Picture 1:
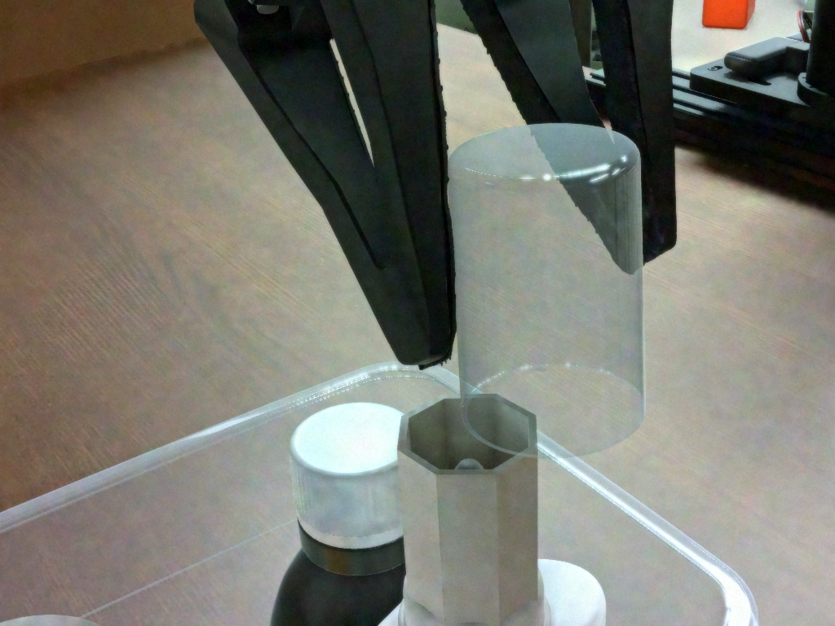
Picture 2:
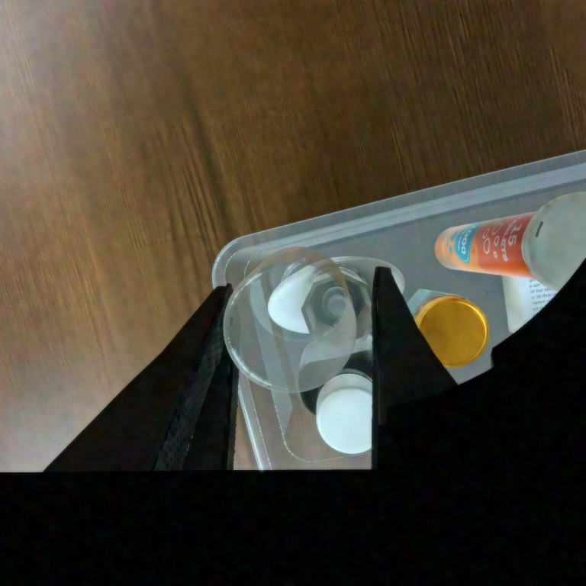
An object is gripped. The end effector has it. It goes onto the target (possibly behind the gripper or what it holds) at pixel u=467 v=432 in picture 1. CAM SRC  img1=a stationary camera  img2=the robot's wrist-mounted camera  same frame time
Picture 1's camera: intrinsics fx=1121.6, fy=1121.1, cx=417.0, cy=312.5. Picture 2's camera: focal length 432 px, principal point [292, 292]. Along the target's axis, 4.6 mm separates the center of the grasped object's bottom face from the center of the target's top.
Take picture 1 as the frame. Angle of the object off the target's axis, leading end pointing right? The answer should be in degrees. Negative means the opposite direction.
2
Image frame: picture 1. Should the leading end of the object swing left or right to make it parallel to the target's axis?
left
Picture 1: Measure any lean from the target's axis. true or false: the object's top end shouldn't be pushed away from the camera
true
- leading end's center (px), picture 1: [552, 408]
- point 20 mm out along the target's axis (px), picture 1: [464, 334]
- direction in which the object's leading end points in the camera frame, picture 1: [0.09, 0.90, 0.44]
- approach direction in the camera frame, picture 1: [0.05, 0.87, 0.49]
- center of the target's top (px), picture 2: [339, 311]
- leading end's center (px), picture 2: [298, 295]
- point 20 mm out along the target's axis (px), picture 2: [342, 320]
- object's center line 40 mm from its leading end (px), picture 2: [290, 323]
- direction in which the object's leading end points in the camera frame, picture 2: [0.06, -0.16, 0.99]
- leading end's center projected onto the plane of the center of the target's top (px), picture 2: [299, 293]
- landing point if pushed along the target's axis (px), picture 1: [552, 430]
